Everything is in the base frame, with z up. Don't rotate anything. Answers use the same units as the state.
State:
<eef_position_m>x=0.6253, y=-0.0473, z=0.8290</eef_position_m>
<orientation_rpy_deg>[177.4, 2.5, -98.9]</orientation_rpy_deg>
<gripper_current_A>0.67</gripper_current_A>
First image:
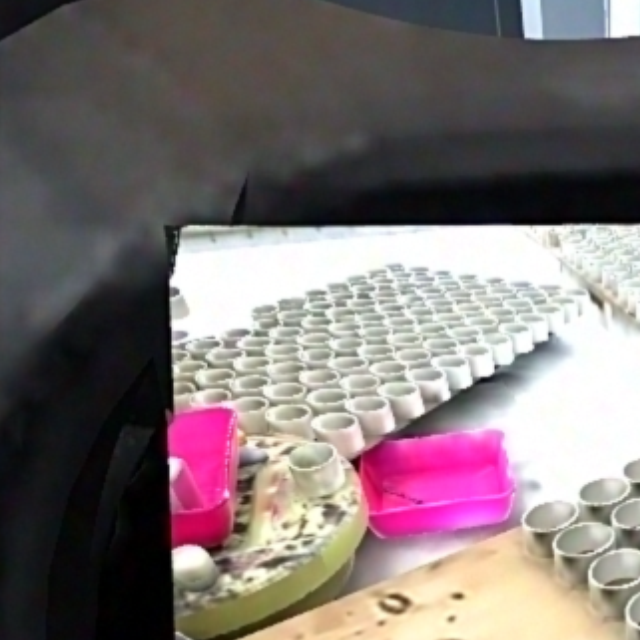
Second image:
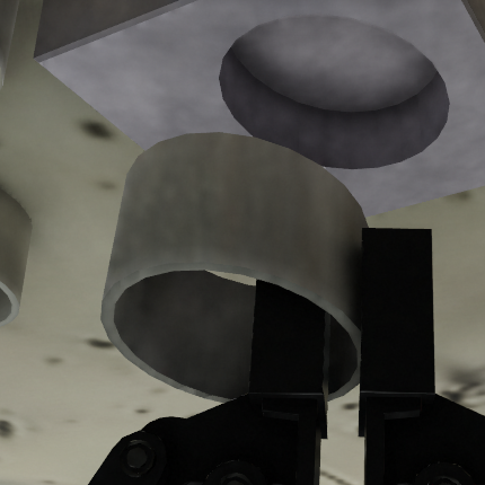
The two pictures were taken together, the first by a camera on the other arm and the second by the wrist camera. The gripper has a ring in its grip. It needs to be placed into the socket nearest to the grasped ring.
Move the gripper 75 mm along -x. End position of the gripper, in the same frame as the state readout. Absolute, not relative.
x=0.5503, y=-0.0473, z=0.8290
